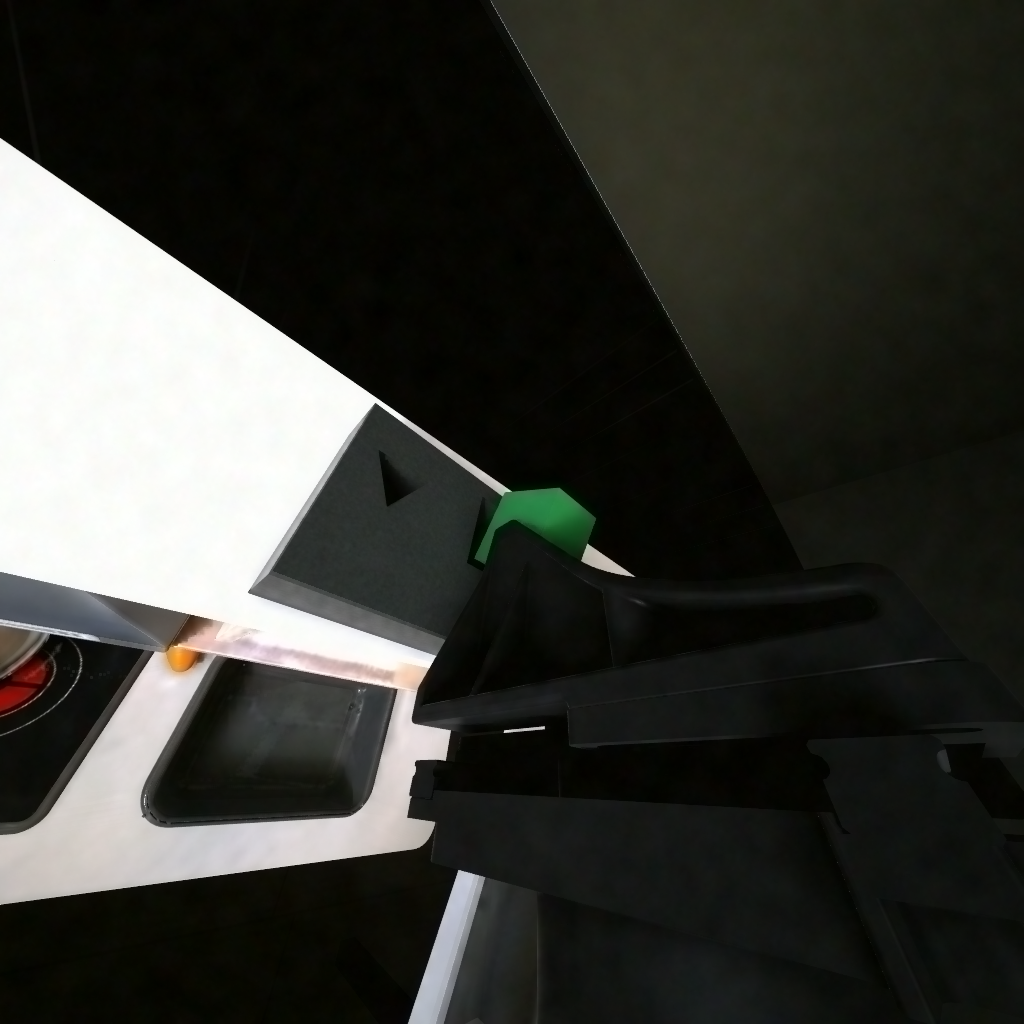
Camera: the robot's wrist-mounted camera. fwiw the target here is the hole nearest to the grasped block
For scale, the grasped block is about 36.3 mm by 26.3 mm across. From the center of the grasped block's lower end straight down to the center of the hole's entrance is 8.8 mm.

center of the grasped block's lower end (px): x=509, y=536
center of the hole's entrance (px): x=496, y=540
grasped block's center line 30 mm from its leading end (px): x=549, y=540
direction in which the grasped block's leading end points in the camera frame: [-0.59, 0.00, 0.81]
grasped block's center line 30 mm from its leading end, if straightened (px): x=555, y=516
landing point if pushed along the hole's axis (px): x=497, y=541

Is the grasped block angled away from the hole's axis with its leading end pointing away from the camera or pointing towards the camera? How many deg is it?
away, 17°

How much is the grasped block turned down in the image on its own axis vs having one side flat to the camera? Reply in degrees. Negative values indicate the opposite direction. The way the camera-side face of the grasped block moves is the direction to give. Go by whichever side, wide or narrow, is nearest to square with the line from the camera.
-22
